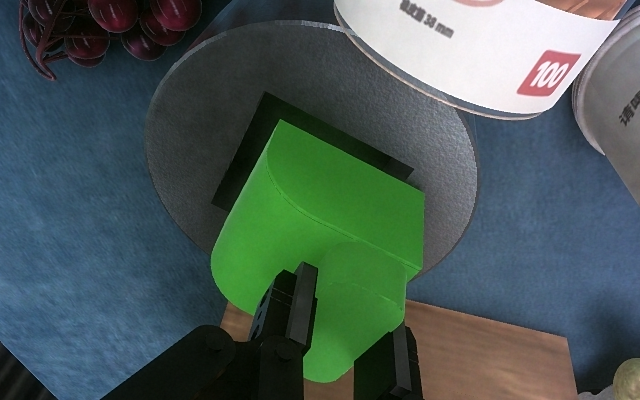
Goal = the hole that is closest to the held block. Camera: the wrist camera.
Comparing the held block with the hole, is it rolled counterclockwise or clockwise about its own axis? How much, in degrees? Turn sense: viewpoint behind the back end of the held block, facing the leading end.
0 deg
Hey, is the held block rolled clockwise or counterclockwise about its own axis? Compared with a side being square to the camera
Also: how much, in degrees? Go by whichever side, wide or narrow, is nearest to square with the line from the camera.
Clockwise, 16 deg
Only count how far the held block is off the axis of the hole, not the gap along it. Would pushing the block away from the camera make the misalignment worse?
Yes
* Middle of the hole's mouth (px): (305, 187)
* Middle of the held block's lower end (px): (318, 207)
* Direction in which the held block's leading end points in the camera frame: [0.17, -0.65, 0.74]
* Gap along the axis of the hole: 2.7 mm
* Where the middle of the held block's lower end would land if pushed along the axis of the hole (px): (319, 203)
